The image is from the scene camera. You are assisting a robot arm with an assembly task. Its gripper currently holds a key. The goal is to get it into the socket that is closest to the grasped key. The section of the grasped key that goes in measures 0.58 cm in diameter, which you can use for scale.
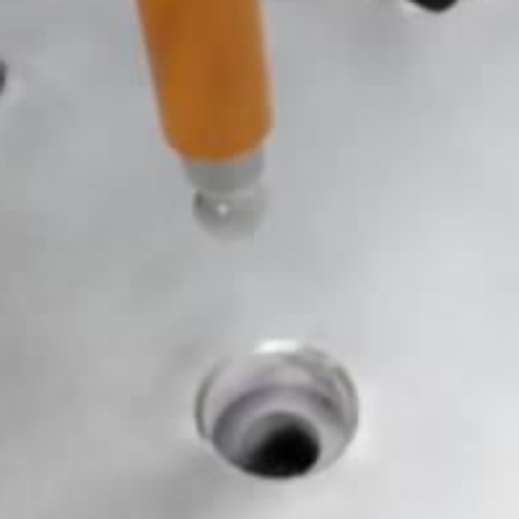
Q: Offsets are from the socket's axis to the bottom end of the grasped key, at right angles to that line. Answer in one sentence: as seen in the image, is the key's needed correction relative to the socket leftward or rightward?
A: Its needed correction is rightward.
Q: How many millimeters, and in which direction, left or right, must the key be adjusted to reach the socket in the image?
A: 1 mm, right
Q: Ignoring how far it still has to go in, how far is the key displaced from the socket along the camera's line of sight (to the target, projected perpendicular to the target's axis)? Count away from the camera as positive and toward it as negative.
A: +5 mm
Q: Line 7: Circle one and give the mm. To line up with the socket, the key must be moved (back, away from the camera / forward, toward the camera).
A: Forward, toward the camera, 5 mm
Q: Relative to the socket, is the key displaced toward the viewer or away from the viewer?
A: Away from the viewer
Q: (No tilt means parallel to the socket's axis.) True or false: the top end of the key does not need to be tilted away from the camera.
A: True
